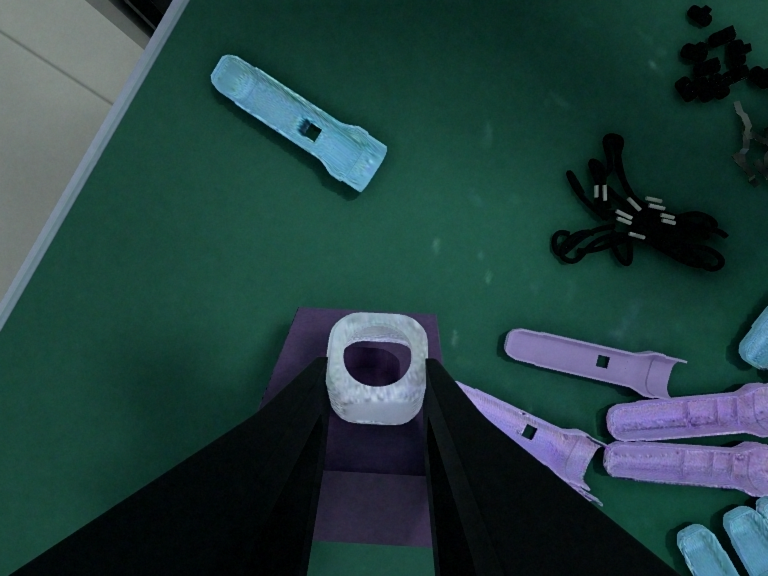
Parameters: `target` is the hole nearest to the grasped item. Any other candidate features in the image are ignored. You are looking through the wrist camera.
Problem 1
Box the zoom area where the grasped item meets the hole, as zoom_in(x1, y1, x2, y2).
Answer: zoom_in(230, 276, 530, 576)
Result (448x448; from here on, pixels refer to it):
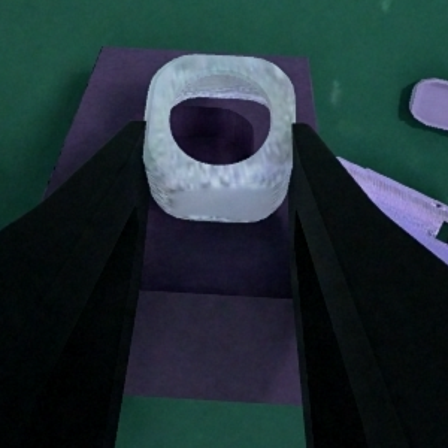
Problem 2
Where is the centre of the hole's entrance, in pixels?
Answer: (188, 146)
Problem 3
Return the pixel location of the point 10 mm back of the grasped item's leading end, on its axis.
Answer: (220, 129)
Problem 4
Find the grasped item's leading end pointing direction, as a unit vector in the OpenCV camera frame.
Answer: [-0.02, 0.59, 0.81]
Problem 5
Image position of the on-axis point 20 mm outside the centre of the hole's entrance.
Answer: (188, 71)
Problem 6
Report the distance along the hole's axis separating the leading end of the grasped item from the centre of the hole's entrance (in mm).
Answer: 11.3
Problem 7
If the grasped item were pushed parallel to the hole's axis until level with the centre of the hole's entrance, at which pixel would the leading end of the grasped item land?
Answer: (218, 196)
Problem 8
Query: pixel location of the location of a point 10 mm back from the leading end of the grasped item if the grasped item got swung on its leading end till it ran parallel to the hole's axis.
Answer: (221, 111)
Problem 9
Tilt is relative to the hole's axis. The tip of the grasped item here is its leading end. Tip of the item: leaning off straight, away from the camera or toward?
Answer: Away
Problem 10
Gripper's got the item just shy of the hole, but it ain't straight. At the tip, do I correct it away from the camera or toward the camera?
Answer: Toward
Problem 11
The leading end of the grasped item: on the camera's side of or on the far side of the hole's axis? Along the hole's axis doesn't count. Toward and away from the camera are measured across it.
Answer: camera's side
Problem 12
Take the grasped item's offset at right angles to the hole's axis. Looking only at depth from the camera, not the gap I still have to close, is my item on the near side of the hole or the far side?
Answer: It's on the near side.
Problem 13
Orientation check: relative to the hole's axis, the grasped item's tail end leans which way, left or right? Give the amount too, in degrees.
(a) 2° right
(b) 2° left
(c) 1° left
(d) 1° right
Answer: b
